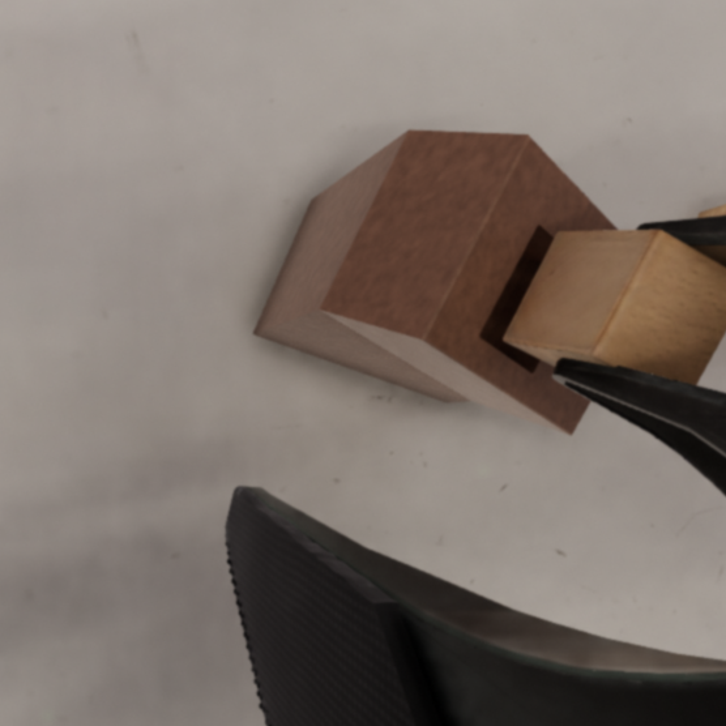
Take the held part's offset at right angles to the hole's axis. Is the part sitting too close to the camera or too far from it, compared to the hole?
Too close
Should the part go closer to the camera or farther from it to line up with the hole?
Farther
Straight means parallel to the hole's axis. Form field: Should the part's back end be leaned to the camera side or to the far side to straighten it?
The back end should be leaned 19° to the far side.
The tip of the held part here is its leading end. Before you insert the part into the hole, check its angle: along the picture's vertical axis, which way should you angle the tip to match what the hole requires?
Up
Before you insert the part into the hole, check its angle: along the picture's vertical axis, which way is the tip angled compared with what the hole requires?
Down
